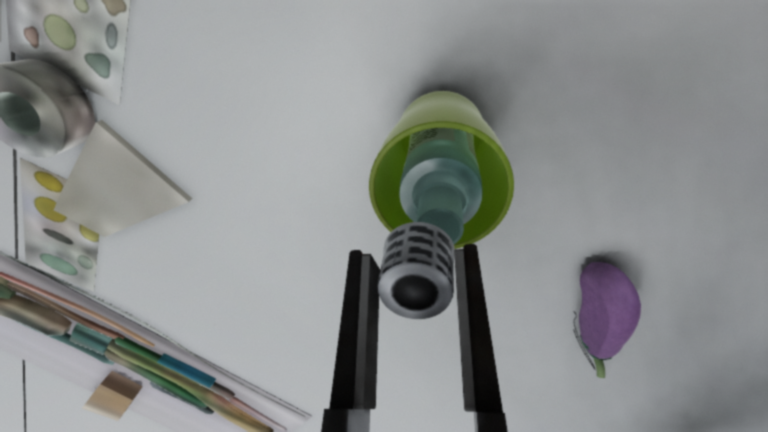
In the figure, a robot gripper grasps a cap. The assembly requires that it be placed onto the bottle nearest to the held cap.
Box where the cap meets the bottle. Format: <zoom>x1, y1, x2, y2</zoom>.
<zoom>360, 180, 510, 330</zoom>
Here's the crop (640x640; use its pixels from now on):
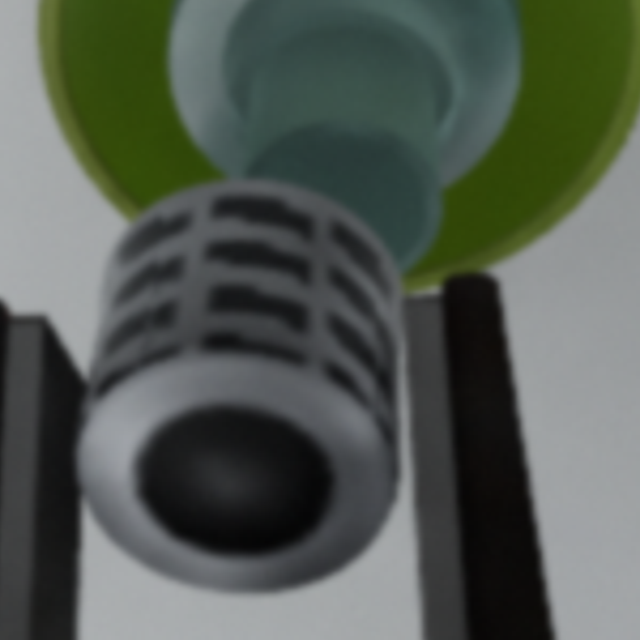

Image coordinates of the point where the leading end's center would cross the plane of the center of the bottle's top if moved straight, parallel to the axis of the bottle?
(259, 204)

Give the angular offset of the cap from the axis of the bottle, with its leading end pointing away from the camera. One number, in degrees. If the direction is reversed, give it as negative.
0

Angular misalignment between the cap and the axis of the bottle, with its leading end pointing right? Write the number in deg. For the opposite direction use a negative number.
0

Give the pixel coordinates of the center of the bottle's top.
(339, 209)

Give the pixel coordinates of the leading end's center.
(250, 308)

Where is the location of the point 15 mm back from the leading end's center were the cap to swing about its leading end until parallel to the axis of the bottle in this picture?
(241, 416)

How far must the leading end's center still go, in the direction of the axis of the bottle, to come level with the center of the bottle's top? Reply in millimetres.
17.4 mm

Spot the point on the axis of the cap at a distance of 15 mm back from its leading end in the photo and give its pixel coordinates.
(240, 415)

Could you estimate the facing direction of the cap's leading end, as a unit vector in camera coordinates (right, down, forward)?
[0.14, -0.50, 0.85]

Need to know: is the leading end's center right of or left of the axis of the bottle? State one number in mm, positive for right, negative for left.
-7.9

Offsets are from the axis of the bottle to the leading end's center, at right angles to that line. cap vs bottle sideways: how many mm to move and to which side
7.9 mm, right

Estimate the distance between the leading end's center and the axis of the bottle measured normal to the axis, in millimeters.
7.9

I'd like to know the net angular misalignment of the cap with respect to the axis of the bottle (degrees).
1
